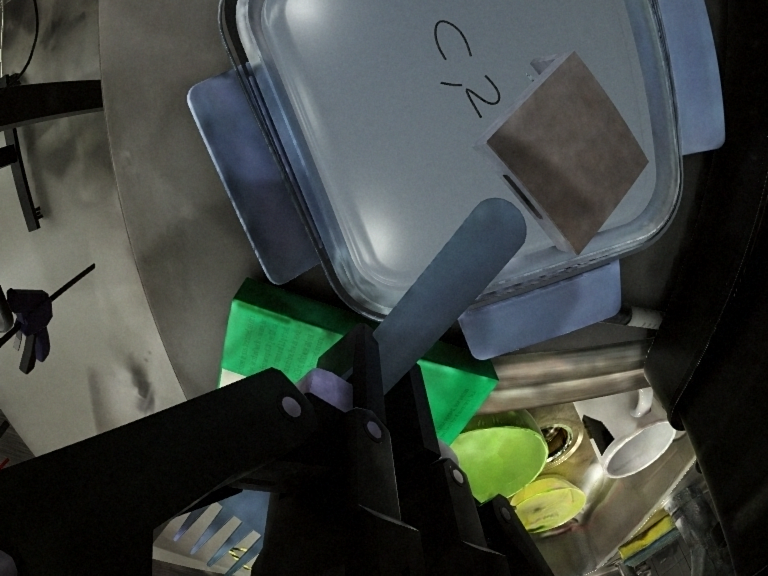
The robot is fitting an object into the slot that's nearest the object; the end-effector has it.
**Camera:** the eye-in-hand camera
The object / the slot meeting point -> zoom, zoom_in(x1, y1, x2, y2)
zoom_in(330, 100, 600, 370)
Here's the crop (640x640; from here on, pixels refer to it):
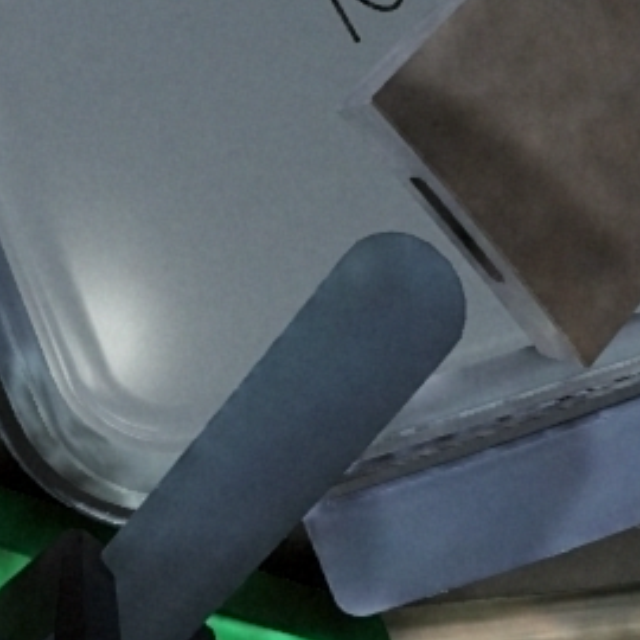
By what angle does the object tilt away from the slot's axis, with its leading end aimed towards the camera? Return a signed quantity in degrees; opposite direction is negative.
-4
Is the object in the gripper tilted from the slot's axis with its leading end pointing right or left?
left
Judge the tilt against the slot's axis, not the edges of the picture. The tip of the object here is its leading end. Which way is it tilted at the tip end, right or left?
left
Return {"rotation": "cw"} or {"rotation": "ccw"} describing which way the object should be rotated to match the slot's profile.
{"rotation": "cw"}
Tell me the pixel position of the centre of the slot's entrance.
(459, 231)
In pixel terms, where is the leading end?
(438, 253)
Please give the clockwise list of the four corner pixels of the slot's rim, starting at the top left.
(406, 177), (420, 176), (509, 284), (493, 281)
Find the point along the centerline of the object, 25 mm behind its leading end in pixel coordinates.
(319, 398)
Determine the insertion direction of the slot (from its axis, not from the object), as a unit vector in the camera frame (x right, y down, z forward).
[0.68, -0.73, -0.09]
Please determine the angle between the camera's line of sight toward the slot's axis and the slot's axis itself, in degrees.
70
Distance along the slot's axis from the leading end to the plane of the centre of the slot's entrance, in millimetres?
4.2 mm
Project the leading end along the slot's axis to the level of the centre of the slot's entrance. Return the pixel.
(457, 230)
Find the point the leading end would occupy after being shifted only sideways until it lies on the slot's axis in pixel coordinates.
(439, 253)
